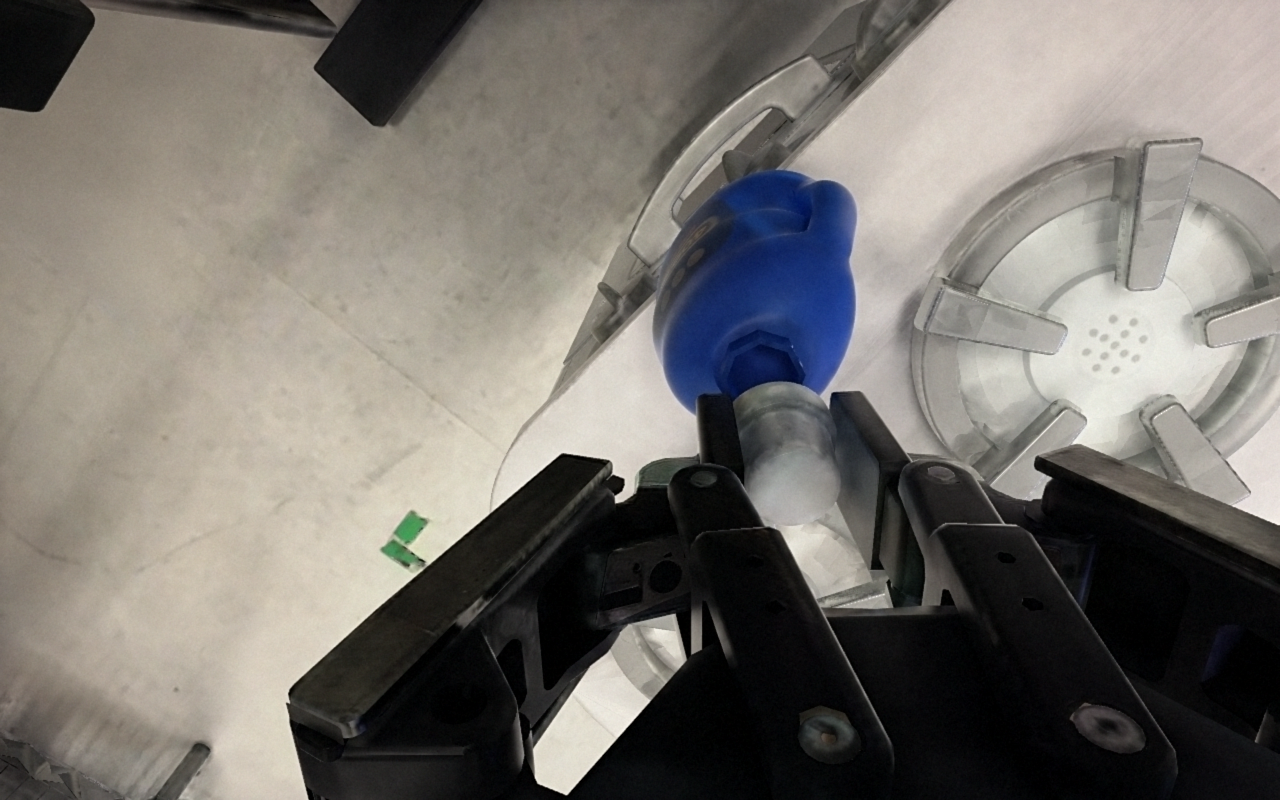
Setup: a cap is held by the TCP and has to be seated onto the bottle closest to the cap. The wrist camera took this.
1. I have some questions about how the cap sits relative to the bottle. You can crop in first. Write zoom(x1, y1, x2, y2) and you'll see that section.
zoom(670, 290, 920, 540)
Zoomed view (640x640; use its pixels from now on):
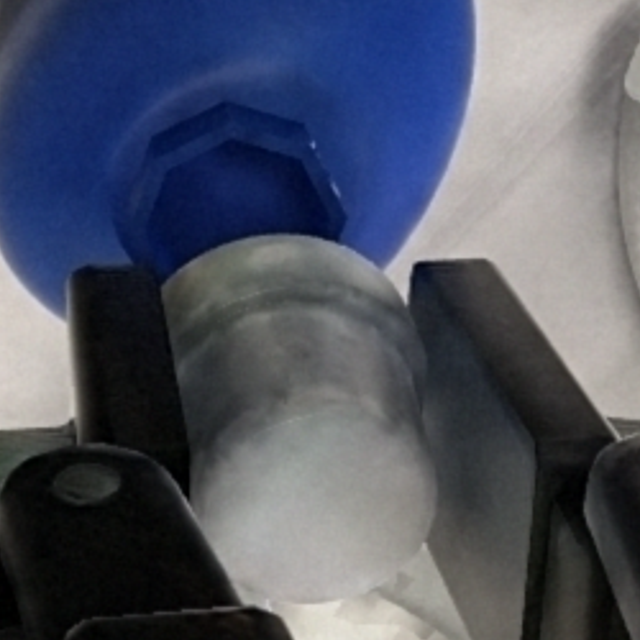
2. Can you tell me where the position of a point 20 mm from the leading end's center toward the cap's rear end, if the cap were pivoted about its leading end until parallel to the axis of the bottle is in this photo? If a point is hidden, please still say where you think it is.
[293, 464]
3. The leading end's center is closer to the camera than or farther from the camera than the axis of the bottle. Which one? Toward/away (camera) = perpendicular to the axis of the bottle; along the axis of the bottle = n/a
farther
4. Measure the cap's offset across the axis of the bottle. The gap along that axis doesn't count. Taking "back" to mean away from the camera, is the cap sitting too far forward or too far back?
too far back
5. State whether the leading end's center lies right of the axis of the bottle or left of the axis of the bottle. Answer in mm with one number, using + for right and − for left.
1
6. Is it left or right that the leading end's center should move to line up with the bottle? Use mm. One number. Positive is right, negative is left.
-1
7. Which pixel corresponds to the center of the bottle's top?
[236, 227]
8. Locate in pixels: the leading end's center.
[270, 356]
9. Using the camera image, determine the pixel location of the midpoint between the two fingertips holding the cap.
[276, 366]
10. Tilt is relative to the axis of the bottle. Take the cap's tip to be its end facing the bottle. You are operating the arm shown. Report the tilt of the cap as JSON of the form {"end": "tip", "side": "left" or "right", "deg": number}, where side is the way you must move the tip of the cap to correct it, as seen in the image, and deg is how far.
{"end": "tip", "side": "right", "deg": 3}
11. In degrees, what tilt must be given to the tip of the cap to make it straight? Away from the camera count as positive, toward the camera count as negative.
+6°
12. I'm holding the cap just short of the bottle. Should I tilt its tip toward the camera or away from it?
Away from the camera.
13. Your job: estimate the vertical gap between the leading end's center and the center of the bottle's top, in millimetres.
10 mm
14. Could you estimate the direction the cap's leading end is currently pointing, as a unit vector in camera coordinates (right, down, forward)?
[0.00, -0.47, 0.88]
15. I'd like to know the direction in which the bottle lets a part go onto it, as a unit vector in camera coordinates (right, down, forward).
[0.07, -0.39, 0.92]
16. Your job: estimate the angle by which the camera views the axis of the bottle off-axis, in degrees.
22 deg
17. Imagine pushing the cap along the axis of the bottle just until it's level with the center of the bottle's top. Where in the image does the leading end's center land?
[260, 309]
